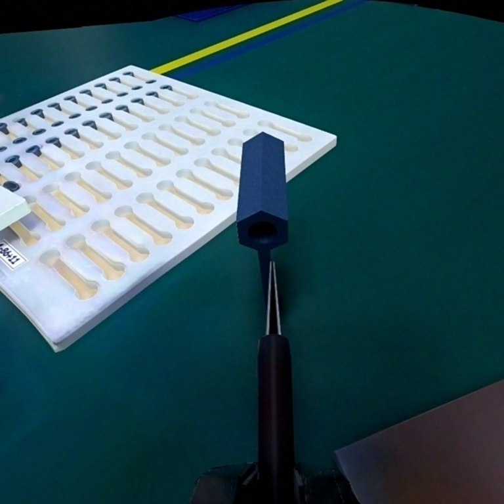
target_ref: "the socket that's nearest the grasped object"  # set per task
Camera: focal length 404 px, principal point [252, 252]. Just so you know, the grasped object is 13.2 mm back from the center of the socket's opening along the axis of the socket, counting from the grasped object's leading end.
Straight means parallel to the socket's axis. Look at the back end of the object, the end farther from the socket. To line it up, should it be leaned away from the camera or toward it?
Toward it

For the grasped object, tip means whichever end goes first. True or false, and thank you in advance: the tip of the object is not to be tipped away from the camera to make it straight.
False

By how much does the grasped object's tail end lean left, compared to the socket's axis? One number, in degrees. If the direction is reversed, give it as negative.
-0.8

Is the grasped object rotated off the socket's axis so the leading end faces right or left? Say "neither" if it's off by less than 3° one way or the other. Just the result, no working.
neither

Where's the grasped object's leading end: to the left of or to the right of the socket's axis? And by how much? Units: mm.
3.0 mm right

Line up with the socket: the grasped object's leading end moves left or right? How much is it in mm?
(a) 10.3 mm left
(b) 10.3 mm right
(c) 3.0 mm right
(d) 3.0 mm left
d
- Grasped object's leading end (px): [272, 261]
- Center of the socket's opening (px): [262, 232]
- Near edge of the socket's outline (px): [262, 221]
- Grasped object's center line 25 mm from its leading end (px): [274, 347]
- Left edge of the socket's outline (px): [248, 232]
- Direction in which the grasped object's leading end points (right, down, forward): [0.01, -0.89, 0.45]
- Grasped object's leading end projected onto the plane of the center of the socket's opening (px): [272, 231]
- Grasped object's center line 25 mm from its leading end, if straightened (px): [273, 335]
